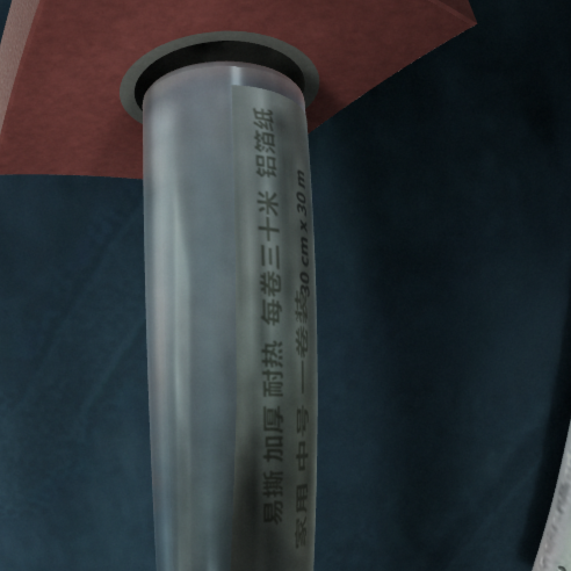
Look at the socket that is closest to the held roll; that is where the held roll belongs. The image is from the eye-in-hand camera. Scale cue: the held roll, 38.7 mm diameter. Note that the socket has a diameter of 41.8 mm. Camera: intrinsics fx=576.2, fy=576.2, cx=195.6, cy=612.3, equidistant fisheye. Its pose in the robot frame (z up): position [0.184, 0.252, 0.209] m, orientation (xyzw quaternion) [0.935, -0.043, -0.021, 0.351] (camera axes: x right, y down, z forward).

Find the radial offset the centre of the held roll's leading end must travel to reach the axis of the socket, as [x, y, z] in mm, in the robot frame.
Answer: [-0.4, -1.2, -2.3]
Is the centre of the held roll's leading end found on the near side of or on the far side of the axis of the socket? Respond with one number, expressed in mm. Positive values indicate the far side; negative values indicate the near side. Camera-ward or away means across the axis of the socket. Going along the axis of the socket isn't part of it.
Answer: -3
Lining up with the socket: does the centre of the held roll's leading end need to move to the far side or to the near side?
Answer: Far side
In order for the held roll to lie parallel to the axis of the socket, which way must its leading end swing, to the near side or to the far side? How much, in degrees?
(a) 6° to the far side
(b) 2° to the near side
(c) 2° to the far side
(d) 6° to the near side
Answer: a
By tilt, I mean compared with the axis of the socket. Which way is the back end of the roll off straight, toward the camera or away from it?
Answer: Away from the camera, by 6°.
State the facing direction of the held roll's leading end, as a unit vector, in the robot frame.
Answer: [0.06, 0.94, -0.35]
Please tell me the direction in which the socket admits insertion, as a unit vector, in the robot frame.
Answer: [0.00, 0.90, -0.44]
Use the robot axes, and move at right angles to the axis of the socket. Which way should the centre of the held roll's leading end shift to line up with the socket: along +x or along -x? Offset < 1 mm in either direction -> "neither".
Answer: neither
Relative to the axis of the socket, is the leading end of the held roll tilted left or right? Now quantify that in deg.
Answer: Right, 4°
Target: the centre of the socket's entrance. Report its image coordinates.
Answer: (220, 90)
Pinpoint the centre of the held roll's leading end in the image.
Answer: (223, 96)
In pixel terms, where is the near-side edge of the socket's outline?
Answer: (213, 41)
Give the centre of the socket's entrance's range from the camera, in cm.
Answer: 16.2 cm
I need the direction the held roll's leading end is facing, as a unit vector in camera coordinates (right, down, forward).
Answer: [-0.02, -0.94, -0.35]
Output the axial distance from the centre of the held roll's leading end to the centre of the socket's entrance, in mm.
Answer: 4 mm
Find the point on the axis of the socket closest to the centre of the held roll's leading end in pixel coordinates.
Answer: (221, 101)
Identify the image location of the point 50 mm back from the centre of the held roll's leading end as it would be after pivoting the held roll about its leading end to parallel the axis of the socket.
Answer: (243, 271)
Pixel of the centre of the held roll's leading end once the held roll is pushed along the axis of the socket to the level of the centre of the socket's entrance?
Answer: (221, 84)
